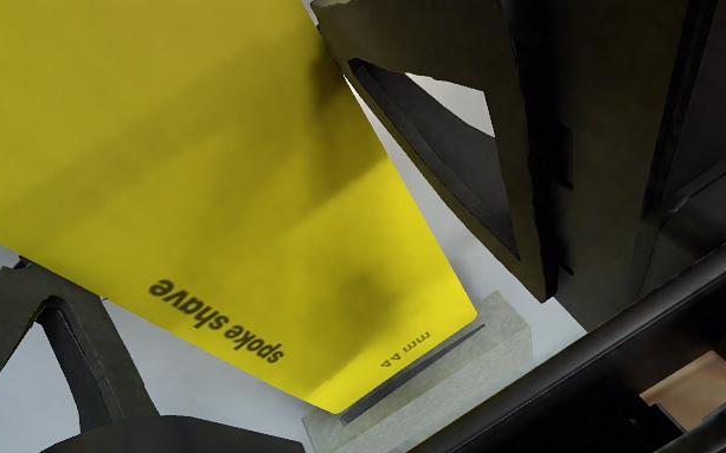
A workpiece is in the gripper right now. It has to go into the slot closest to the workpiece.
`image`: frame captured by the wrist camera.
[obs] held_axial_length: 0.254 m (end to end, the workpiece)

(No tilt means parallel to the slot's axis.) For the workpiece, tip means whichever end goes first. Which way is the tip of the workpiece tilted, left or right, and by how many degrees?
Right, 6 degrees
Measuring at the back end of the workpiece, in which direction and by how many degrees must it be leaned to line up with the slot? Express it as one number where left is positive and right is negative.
-6°
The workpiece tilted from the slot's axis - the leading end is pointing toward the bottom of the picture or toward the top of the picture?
Down
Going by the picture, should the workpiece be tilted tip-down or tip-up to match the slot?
tip-up
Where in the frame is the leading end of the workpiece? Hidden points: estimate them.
(405, 366)
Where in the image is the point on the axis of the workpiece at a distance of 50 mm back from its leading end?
(352, 316)
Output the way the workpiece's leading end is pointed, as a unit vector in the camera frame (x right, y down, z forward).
[0.46, 0.49, 0.74]
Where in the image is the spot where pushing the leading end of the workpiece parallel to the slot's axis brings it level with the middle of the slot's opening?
(410, 372)
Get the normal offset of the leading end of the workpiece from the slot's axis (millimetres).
0.2 mm
